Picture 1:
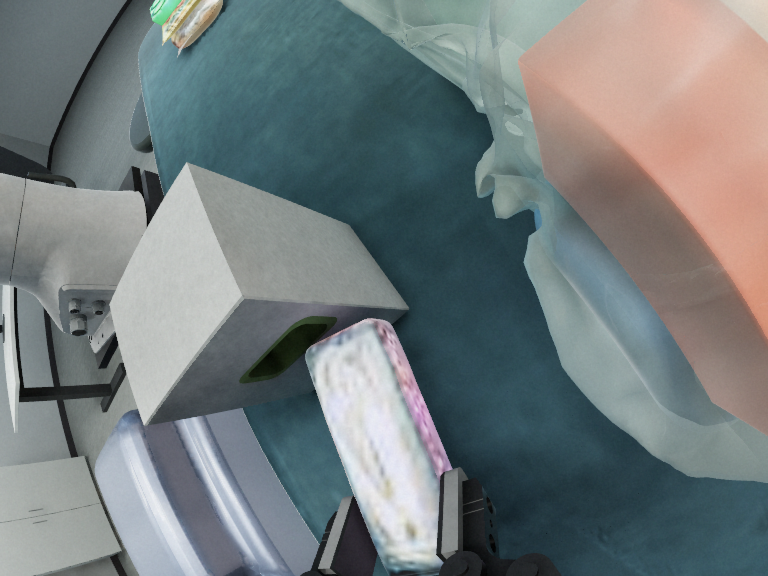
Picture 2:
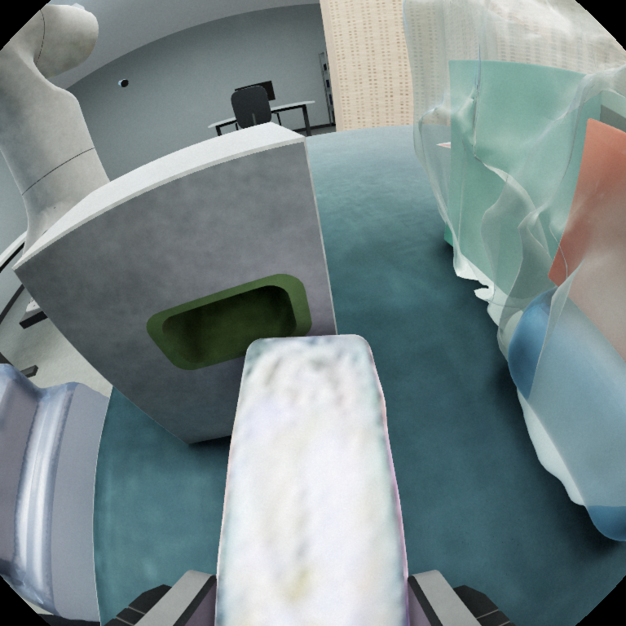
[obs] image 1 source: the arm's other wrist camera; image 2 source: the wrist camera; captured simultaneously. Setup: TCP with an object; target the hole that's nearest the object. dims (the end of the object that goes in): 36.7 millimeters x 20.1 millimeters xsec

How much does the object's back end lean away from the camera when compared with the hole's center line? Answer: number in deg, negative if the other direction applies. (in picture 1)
7
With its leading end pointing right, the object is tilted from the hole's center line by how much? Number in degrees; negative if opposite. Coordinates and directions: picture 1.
11
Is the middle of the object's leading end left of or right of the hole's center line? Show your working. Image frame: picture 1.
Leading end at [345, 332], hole at [287, 351]
Gap along the axis ≈ 5.4 mm
Pushed straight in, it lands at [338, 321]
Its miss has a component of 59.6 px right
Scale that way ≈ 2.48 px/mm
Offset = 59.6 / 2.48 = 24.0 mm
Answer: right
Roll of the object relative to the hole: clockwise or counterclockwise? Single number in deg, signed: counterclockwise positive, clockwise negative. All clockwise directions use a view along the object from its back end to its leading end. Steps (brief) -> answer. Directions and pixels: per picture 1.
Across its leading end, its midline runs from [313, 347] to [379, 316]
Matched to the hole, that would run from [316, 347] to [376, 315]
So it's rolled about 7° clockwise
Answer: -7
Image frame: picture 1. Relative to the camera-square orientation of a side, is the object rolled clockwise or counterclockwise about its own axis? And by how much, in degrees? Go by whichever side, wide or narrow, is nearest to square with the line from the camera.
counterclockwise, 25°
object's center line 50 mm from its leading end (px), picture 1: [390, 451]
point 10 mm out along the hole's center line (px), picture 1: [298, 372]
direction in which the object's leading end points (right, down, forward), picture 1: [-0.36, -0.89, 0.28]
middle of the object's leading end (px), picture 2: [309, 350]
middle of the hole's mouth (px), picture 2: [229, 328]
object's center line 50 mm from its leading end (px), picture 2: [312, 527]
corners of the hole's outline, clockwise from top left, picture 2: [154, 321], [284, 280], [300, 333], [188, 366]
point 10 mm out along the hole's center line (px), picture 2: [231, 355]
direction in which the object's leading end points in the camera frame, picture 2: [-0.02, -0.69, 0.72]
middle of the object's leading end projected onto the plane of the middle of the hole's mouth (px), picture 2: [305, 338]
